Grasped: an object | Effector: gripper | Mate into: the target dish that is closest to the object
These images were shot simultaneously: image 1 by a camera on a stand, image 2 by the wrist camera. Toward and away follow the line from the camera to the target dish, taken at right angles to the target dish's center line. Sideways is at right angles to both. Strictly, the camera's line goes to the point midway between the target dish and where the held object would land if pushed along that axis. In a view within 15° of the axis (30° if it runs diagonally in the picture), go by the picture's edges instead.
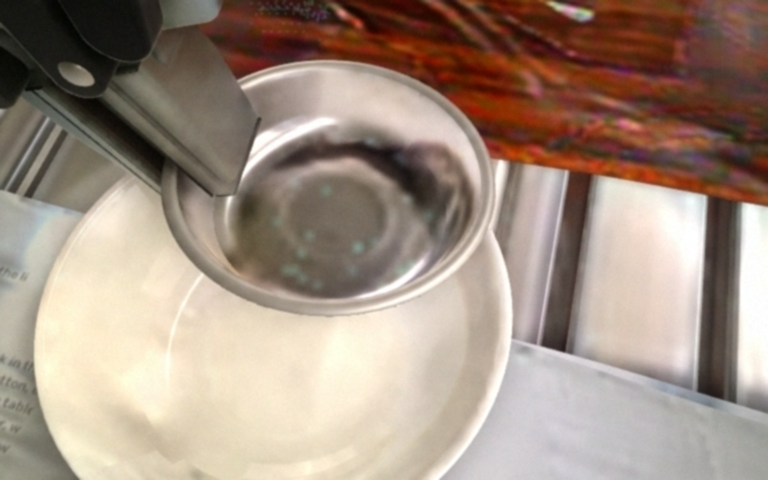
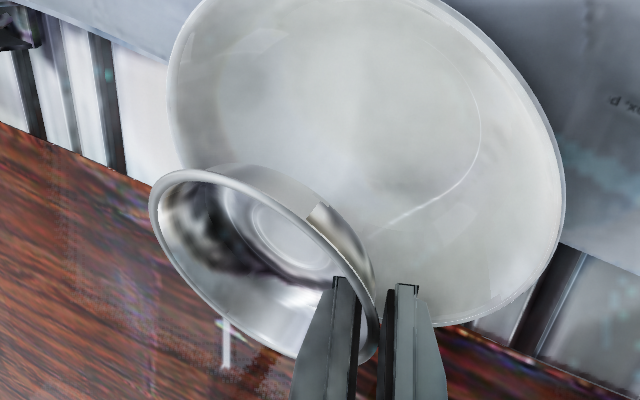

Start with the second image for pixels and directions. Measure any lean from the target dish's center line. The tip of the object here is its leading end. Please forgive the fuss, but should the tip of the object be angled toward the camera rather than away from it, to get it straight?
No
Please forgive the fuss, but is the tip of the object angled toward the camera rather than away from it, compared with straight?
Yes
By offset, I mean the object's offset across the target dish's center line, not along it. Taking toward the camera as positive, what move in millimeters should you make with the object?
20 mm
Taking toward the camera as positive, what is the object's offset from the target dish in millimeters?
-20 mm
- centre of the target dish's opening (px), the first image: [272, 299]
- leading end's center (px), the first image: [331, 216]
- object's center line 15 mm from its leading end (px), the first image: [331, 170]
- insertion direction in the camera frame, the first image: [0.02, 0.46, 0.89]
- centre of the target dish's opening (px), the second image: [341, 172]
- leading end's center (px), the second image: [291, 234]
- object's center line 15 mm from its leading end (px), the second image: [257, 277]
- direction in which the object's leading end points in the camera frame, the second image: [0.52, -0.65, 0.56]
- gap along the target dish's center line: 7 mm
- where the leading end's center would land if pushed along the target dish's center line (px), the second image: [305, 217]
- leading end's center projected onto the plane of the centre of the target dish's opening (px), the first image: [334, 232]
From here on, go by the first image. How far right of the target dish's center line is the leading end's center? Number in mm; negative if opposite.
+17
